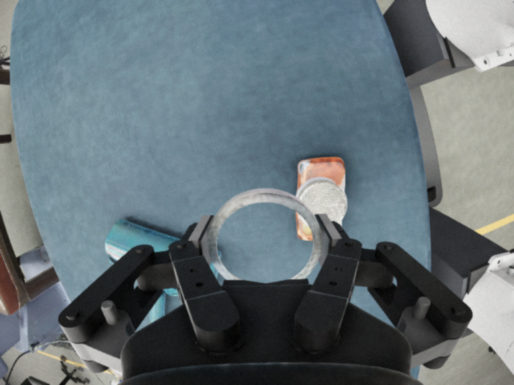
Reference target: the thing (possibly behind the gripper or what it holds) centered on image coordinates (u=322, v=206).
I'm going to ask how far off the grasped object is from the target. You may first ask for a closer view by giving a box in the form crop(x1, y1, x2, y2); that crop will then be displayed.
crop(180, 60, 400, 280)
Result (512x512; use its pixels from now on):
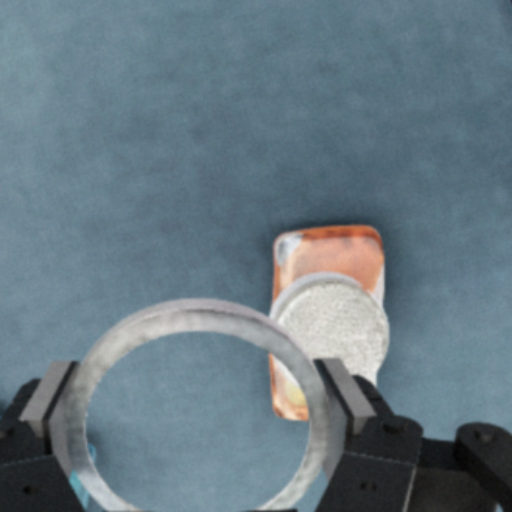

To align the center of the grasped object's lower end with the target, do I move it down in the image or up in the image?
down

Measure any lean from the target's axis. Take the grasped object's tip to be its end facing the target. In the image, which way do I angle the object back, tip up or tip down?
Tip down

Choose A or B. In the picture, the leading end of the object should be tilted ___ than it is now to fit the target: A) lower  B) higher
A
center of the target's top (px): (331, 341)
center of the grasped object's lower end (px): (197, 422)
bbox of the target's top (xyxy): [273, 283, 388, 396]
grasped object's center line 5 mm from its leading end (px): (197, 432)
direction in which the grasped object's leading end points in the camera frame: [0.02, -0.29, 0.96]
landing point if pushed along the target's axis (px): (221, 306)
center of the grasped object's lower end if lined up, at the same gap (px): (402, 481)
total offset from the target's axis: 55 mm
